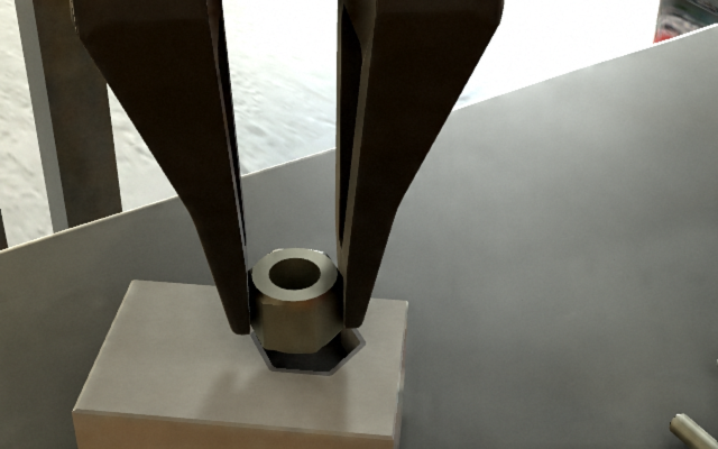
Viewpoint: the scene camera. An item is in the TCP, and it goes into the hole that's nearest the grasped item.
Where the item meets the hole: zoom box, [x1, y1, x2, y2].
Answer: [160, 209, 400, 449]
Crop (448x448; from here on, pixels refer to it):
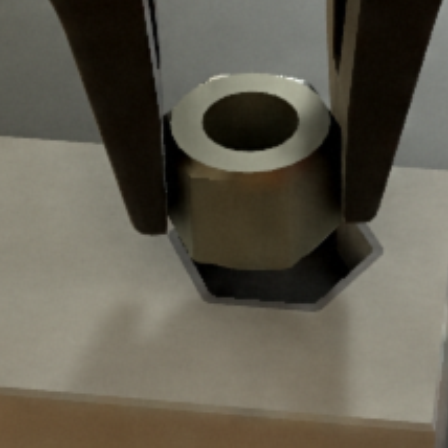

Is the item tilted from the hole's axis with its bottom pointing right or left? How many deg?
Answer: 1° right

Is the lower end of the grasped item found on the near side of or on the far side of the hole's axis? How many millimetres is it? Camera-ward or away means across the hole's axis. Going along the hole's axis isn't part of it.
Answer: 1.2 mm to the near side

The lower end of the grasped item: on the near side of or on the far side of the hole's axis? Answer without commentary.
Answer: near side
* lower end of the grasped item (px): (253, 217)
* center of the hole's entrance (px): (275, 242)
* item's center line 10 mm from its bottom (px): (251, 145)
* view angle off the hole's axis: 50°
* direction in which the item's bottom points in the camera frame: [-0.01, 0.81, 0.58]
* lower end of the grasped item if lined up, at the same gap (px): (275, 210)
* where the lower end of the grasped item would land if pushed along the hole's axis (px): (254, 250)
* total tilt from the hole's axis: 2°
